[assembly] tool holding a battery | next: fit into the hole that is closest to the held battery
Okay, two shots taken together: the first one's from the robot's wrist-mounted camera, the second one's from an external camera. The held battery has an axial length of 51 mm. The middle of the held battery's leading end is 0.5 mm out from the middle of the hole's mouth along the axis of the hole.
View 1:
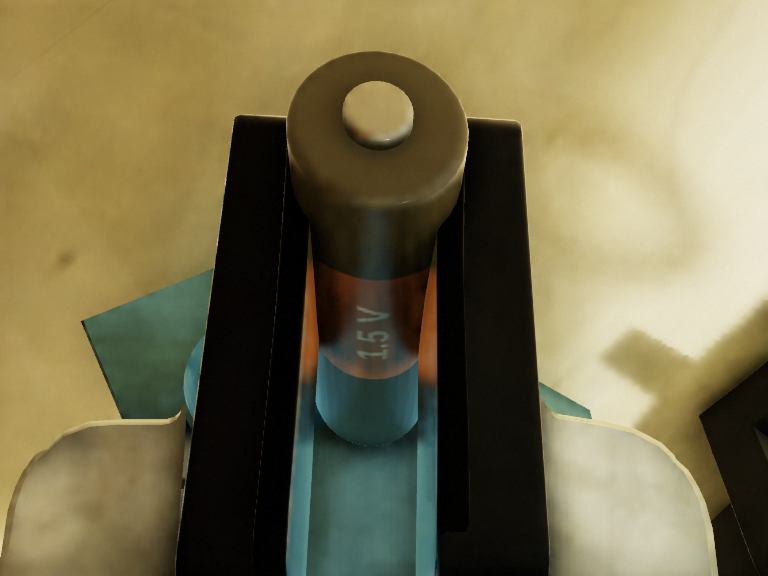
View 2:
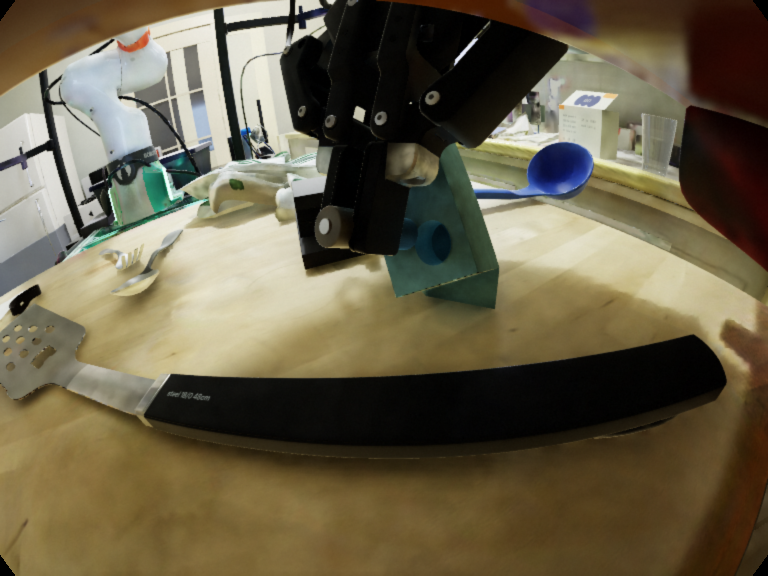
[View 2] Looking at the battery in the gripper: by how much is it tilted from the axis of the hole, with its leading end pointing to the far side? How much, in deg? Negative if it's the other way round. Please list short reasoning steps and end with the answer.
Leading end at (406, 234)
50 mm back along its center line: (323, 220)
If it were straight, that would be at (322, 235)
The difference has a component of 1.2 px to the near side
At about 1.98 px/mm, that's 1.2 / 1.98 = 0.6 mm
Its rear end leans asin(0.6 / 50) = 1° that way, so its leading end points to the far side
Answer: +1

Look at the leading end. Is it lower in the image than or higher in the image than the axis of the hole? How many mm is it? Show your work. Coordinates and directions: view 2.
Leading end at (406, 234), hole at (432, 242)
Gap along the axis ≈ 0.5 mm
Pushed straight in, it lands at (407, 234)
Its miss has a component of 8.7 px toward the top of the picture
Scale that way ≈ 2.26 px/mm
Offset = 8.7 / 2.26 = 3.8 mm
Answer: 3.8 mm higher

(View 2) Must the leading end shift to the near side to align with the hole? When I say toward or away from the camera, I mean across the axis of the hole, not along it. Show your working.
View 2: leading end at (406, 234), hole at (432, 242)
View 1: leading end at (369, 392), hole at (260, 379)
Let g be the gap along the axis, d the offset away from view 2's camera, and s the offset downward in view 2
s ≈ -3.9 mm
In view 2 it looks 11.3 mm out along the axis: 0.49 g + 0.87 d + 0.02 s = 11.3
In view 1 it looks 12.7 mm across the axis (right is positive): 1.0 d + 0.04 s = 12.7
Solving: g = 0.4 mm, d = 12.9 mm
Answer: yes
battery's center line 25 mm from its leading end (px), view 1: (378, 296)
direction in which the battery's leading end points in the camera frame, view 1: [-0.05, 0.47, 0.88]
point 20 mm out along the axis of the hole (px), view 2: (406, 243)
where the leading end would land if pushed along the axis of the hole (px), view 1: (369, 394)

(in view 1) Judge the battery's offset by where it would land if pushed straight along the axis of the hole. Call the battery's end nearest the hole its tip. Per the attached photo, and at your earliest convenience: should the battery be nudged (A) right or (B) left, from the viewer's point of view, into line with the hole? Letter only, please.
B

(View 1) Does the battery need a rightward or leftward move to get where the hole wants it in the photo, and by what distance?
Leftward, 13.1 mm
